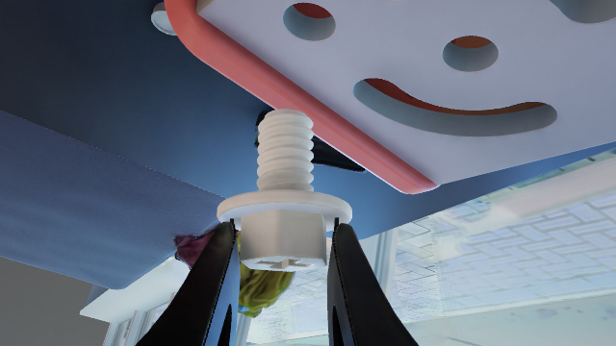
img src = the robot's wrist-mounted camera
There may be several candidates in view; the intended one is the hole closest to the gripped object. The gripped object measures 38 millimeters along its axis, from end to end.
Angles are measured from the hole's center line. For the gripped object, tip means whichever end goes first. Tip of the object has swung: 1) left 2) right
1
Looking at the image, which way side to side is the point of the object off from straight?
Left
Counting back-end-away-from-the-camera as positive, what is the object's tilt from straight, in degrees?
6 degrees
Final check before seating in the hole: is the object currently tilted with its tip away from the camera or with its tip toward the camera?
It is tilted with its tip 6° toward the camera.
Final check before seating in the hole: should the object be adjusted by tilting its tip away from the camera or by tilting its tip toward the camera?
It should be adjusted by tilting its tip 6° away from the camera.
